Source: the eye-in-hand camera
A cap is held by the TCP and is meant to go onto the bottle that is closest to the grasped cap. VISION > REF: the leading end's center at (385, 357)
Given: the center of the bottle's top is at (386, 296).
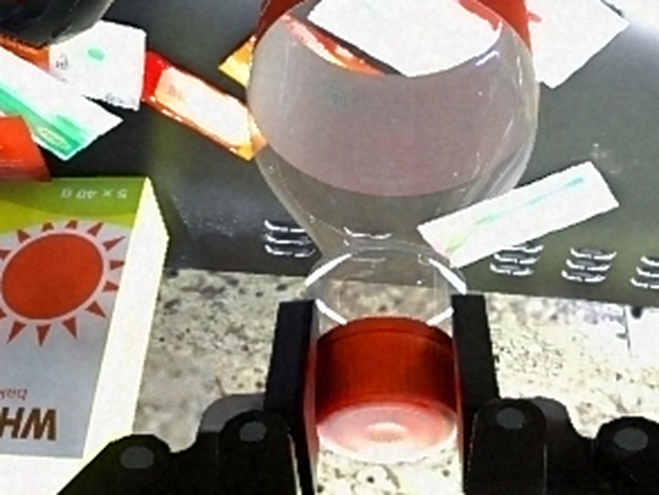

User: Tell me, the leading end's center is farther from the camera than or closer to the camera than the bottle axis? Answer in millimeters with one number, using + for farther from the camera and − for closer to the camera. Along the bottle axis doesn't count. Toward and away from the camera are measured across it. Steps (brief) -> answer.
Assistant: Leading end at (385, 357), bottle at (386, 296)
Gap along the axis ≈ 12.7 mm
Pushed straight on, it lands at (387, 305)
Its miss has a component of 8.5 px farther from the camera
Scale that way ≈ 2.83 px/mm
Offset = 8.5 / 2.83 = 3.0 mm
Final answer: 3.0
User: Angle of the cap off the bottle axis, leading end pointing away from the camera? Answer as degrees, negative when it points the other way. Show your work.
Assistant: Leading end at (385, 357)
10 mm back along its center line: (385, 401)
If it were straight, that would be at (384, 400)
The difference has a component of 0.3 px farther from the camera
At about 2.55 px/mm, that's 0.3 / 2.55 = 0.1 mm
Its back end leans asin(0.1 / 10) = 1° that way, so its leading end points closer to the camera
Final answer: -1
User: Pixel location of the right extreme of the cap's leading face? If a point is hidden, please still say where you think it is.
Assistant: (459, 357)
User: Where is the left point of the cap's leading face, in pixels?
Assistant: (312, 356)
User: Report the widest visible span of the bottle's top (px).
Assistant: 161 px
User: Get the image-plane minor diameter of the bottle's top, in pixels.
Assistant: 94 px
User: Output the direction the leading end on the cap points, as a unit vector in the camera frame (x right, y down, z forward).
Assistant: [0.01, -0.85, 0.52]
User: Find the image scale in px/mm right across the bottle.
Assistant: 4.9
